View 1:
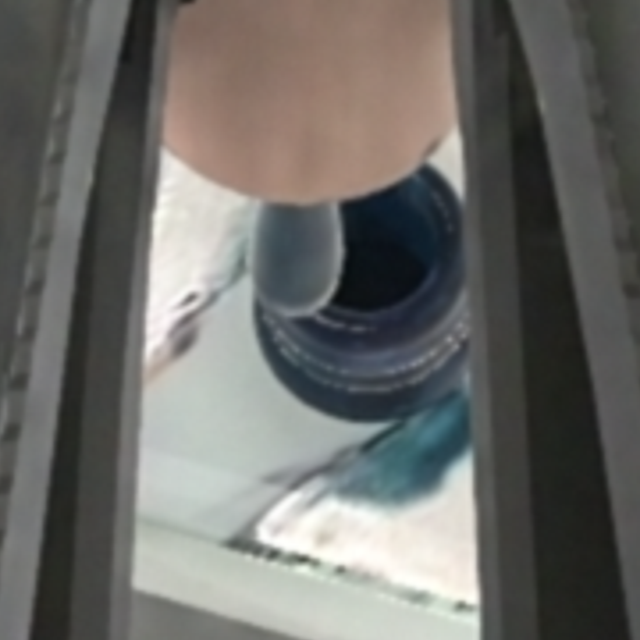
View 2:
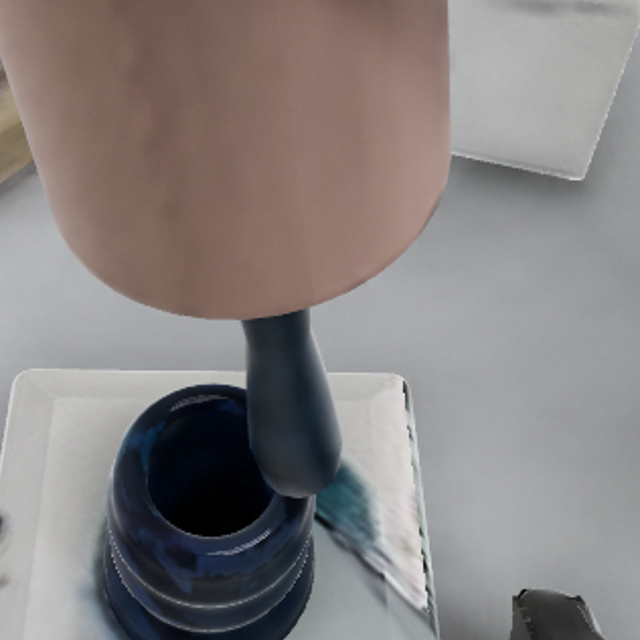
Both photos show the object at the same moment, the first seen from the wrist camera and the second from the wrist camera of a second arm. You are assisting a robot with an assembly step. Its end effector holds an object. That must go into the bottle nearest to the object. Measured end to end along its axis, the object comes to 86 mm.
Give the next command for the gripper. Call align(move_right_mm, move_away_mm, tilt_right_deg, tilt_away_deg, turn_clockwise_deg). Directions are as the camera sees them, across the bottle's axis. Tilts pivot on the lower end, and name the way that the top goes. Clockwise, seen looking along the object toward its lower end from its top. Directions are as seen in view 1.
align(4.1, 3.4, -4, -7, 0)
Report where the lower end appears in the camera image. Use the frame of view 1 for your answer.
[293, 284]
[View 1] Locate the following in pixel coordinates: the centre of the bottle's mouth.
[366, 238]
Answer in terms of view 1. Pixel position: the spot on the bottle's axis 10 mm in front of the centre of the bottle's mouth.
[362, 178]
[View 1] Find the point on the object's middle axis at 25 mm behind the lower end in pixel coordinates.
[302, 42]
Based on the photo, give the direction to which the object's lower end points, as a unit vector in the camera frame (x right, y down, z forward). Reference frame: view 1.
[-0.05, 0.61, 0.79]
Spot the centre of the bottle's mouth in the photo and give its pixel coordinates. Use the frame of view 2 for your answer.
[212, 465]
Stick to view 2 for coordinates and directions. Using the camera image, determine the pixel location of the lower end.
[301, 467]
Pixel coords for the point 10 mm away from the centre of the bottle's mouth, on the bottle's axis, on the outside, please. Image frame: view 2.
[215, 372]
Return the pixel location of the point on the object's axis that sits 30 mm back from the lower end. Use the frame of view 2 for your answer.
[232, 59]
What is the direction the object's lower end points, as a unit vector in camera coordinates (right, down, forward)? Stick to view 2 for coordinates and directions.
[0.11, 0.74, 0.66]
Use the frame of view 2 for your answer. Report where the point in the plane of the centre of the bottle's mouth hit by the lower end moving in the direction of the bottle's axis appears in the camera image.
[295, 507]
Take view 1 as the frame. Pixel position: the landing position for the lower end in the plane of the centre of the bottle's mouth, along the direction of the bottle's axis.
[297, 310]
